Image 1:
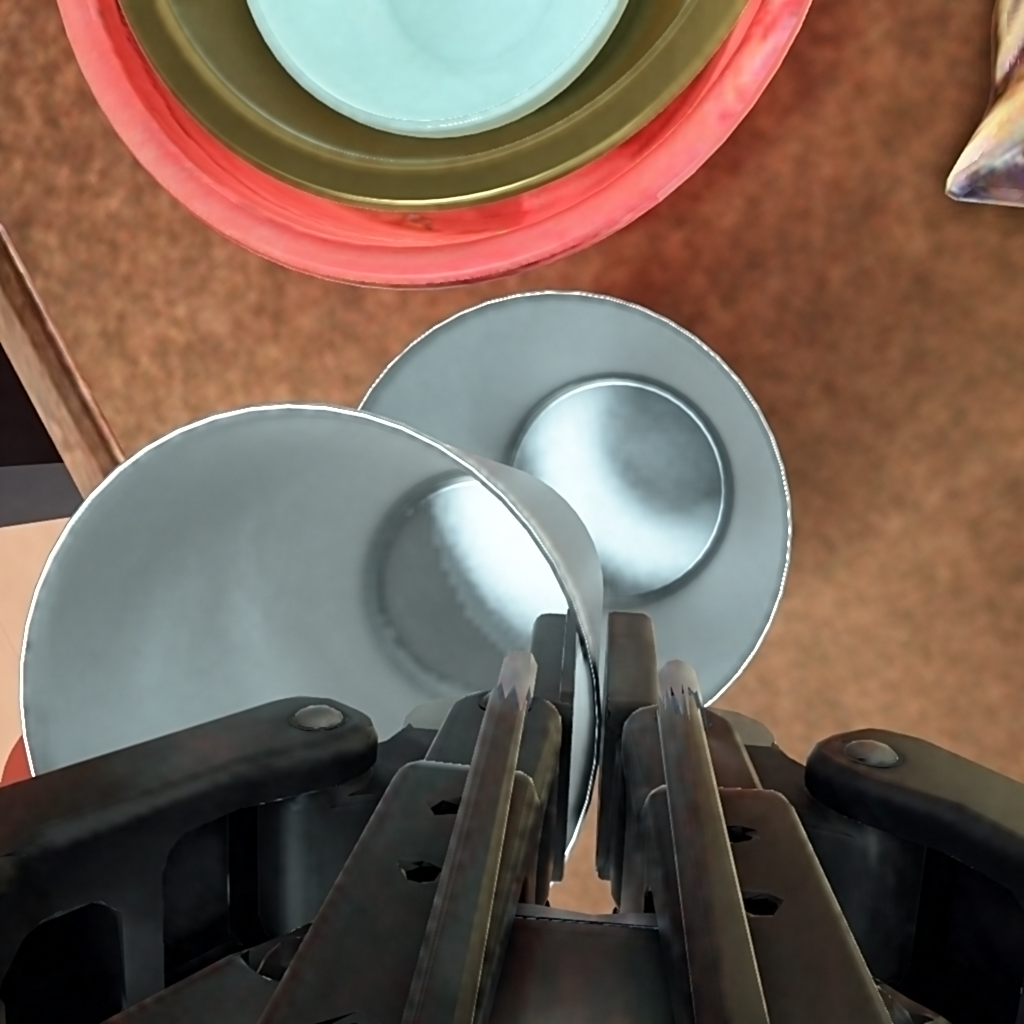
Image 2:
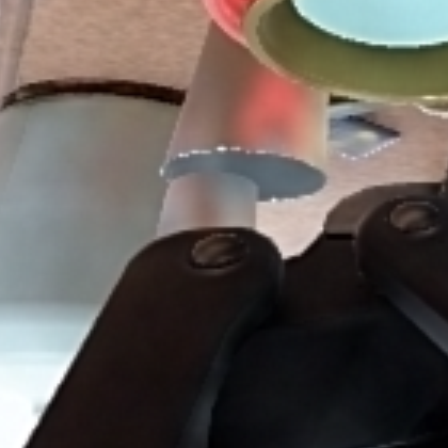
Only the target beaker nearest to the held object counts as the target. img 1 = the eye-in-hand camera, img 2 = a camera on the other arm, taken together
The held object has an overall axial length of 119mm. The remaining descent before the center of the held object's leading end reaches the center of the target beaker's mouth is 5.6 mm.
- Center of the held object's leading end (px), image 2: [214, 183]
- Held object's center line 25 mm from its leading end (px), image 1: [457, 601]
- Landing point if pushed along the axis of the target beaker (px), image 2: [215, 175]
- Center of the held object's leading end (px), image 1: [481, 585]

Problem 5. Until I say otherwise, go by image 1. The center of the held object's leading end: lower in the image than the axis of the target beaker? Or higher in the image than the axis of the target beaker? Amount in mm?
Lower, 13 mm

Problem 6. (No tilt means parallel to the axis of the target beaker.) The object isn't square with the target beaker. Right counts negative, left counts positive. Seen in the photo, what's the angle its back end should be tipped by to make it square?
2°

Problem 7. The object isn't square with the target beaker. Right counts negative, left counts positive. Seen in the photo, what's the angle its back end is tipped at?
-2°
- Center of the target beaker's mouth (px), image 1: [549, 528]
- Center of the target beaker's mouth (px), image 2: [245, 177]
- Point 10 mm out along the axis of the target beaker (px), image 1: [541, 532]

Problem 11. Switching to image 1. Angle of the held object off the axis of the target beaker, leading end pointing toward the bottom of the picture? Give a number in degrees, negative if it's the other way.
1
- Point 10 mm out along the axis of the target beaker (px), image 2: [243, 191]
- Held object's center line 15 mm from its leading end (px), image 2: [211, 205]
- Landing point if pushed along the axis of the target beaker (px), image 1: [487, 581]

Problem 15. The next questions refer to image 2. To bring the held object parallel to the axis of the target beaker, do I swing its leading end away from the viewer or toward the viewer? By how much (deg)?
0°

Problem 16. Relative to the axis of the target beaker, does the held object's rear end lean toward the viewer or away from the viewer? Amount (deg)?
0°
